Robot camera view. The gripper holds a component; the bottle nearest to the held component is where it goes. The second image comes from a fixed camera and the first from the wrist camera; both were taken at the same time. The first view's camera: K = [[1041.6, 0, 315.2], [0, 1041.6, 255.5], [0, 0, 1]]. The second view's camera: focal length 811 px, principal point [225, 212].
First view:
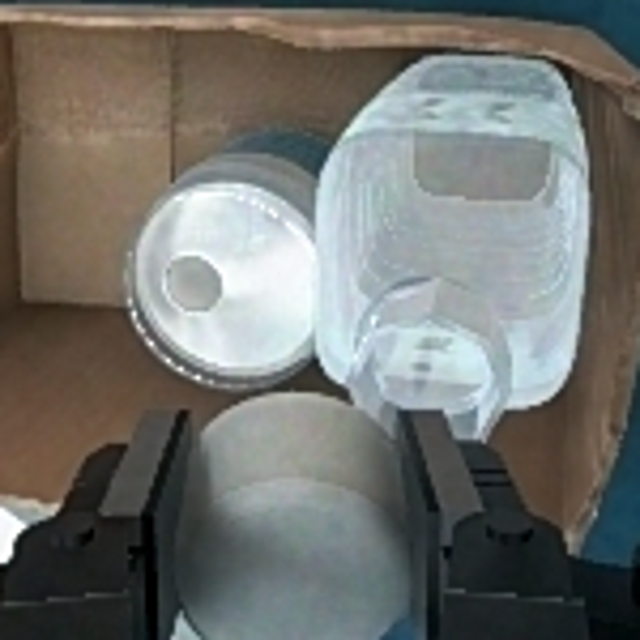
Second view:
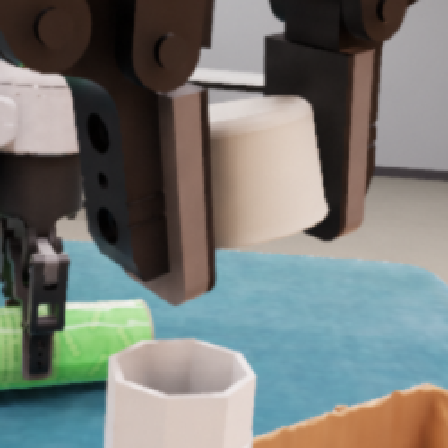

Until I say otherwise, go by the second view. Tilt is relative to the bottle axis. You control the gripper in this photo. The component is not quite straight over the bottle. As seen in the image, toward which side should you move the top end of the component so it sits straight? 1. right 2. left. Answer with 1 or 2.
1
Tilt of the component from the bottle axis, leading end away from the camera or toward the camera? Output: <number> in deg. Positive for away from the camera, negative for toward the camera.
1
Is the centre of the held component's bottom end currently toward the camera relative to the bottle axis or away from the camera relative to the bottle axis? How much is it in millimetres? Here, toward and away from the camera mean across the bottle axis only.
away, 15.3 mm
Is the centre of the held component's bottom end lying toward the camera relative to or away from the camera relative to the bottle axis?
away
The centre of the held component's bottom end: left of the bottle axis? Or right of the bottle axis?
right
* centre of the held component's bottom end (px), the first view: [294, 484]
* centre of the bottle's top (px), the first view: [426, 390]
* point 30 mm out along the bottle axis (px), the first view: [404, 483]
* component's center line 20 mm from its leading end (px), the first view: [293, 583]
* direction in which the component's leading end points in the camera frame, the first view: [-0.01, -0.43, 0.90]
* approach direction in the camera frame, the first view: [0.20, -0.30, 0.93]
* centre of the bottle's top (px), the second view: [181, 365]
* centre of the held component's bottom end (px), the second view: [242, 222]
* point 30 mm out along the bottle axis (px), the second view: [194, 199]
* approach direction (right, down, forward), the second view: [-0.08, 0.97, 0.22]
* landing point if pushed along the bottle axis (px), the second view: [232, 337]
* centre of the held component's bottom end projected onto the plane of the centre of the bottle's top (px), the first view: [324, 415]
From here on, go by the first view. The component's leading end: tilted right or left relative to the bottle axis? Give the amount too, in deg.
left, 14°
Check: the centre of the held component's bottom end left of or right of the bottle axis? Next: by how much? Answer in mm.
left, 14.3 mm
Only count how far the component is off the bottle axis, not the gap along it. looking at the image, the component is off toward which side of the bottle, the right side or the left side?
the left side
